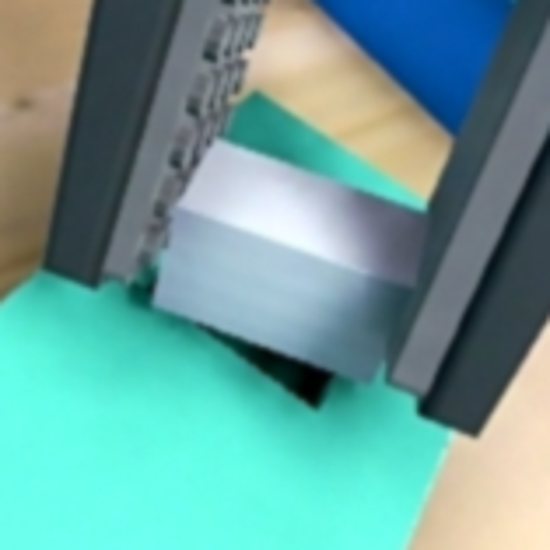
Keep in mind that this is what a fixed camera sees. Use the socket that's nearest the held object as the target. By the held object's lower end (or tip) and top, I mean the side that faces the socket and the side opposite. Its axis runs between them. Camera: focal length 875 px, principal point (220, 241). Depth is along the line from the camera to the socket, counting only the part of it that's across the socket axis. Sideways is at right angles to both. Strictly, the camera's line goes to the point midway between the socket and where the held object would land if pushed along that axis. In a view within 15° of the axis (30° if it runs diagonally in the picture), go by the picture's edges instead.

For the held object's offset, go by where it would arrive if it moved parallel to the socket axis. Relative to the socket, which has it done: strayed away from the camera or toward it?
toward
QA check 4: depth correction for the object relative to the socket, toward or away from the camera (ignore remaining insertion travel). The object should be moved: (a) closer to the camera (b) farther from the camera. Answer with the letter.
b
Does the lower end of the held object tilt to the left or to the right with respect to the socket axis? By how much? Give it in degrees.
right, 9°
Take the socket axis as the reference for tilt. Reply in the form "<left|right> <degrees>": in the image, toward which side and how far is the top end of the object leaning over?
left 9
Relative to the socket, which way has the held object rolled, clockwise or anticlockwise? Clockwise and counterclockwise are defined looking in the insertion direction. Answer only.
anticlockwise
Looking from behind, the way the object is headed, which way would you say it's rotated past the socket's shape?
Counterclockwise.
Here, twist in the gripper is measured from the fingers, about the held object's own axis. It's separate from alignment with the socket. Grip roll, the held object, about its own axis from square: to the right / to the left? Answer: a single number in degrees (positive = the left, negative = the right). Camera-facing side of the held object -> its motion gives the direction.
-1
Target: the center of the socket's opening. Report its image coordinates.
(248, 310)
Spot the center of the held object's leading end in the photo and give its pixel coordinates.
(274, 306)
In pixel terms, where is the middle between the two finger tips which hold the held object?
(284, 275)
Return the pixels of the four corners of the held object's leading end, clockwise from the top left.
(187, 234), (388, 307), (371, 386), (151, 304)
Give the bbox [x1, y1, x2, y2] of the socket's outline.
[130, 222, 359, 411]
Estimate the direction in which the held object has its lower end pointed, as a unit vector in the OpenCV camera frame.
[-0.20, 0.71, 0.67]
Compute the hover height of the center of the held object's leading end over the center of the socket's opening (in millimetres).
4 mm
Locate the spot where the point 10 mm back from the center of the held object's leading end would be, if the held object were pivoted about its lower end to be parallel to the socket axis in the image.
(321, 231)
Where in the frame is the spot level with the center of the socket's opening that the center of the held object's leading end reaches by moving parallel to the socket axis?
(256, 333)
